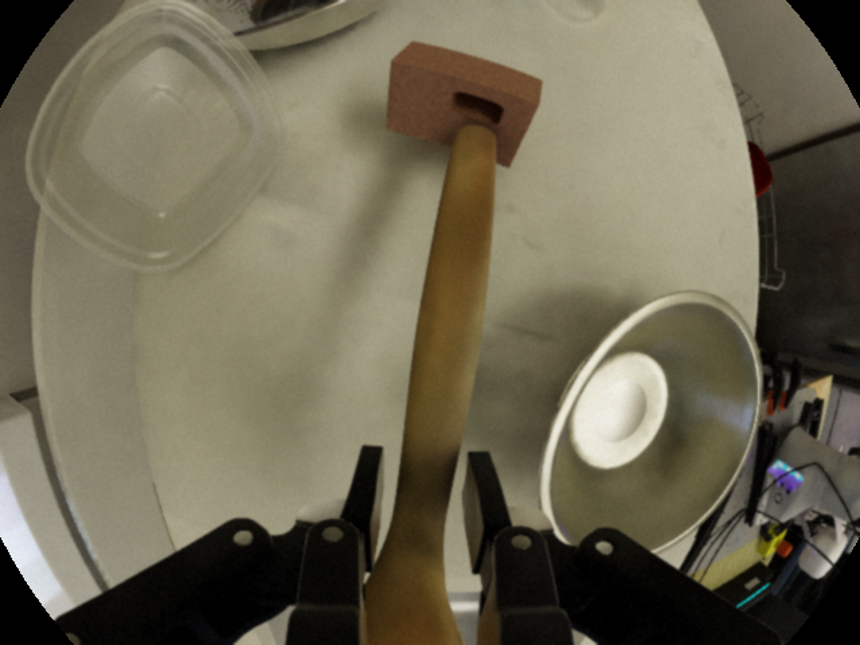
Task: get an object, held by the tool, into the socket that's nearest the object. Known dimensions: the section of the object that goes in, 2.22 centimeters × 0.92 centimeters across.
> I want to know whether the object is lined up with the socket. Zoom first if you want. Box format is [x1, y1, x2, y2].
[340, 40, 570, 270]
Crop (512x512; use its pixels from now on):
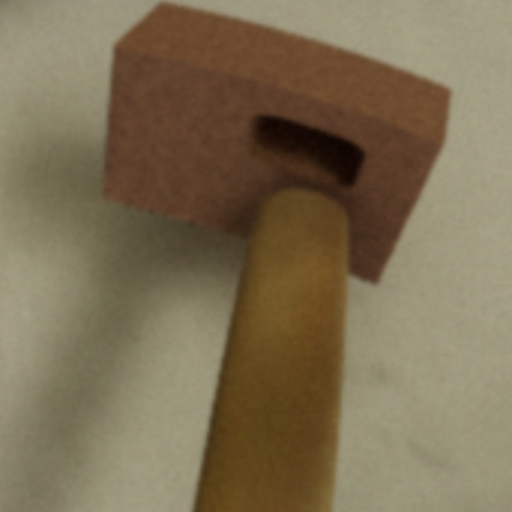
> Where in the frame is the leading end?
[303, 203]
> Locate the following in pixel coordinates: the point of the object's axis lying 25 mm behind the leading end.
[294, 277]
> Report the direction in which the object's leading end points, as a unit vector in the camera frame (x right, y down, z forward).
[0.16, -0.95, 0.27]
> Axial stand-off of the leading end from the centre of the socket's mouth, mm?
4 mm
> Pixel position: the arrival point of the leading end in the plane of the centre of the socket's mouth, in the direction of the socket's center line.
[306, 196]
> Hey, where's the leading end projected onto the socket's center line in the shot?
[300, 157]
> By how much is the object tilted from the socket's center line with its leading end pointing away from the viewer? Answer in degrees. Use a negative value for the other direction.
-4
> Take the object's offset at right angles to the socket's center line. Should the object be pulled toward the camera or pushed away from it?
pulled
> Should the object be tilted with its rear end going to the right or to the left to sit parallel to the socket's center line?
Left
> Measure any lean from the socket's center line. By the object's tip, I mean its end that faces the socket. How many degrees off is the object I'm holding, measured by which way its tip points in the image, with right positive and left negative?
-9°
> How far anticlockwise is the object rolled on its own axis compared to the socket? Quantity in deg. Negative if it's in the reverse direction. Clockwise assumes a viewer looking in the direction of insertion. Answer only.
+8
